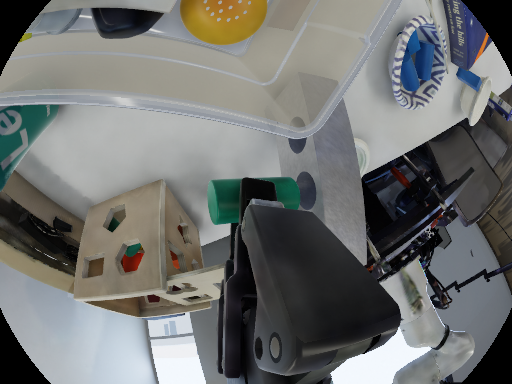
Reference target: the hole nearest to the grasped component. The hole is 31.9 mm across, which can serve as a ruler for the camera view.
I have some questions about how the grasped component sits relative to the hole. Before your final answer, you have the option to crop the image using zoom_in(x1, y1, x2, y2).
zoom_in(140, 100, 340, 300)
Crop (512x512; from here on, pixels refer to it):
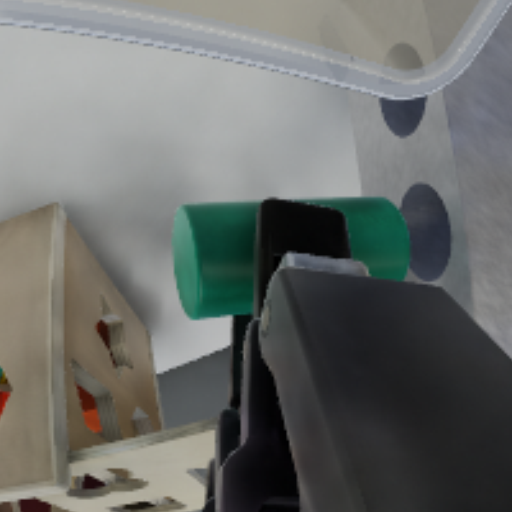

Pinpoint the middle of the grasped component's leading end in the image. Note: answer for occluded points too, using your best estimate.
(381, 245)

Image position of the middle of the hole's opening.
(423, 232)

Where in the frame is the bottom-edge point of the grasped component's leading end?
(386, 294)

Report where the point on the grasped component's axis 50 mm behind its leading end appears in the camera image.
(222, 260)

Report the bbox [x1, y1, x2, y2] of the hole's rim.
[398, 183, 451, 281]

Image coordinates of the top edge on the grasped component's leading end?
(376, 196)

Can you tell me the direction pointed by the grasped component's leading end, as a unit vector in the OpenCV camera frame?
[0.90, -0.07, 0.43]

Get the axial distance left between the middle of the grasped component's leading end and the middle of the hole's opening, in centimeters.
1.64 cm

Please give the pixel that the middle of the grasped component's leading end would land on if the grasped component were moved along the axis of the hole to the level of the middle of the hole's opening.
(427, 239)

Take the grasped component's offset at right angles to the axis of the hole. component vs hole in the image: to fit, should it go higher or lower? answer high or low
high

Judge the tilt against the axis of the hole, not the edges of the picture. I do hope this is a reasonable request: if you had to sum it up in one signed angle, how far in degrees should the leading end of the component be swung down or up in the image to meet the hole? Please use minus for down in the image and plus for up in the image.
+2°

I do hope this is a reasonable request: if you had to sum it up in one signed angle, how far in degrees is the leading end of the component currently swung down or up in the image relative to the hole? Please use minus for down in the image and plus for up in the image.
-2°

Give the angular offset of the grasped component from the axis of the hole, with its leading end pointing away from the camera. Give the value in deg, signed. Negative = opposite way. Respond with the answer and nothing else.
8

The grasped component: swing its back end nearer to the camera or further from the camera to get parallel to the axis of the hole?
further

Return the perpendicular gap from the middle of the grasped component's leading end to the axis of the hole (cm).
0.30 cm
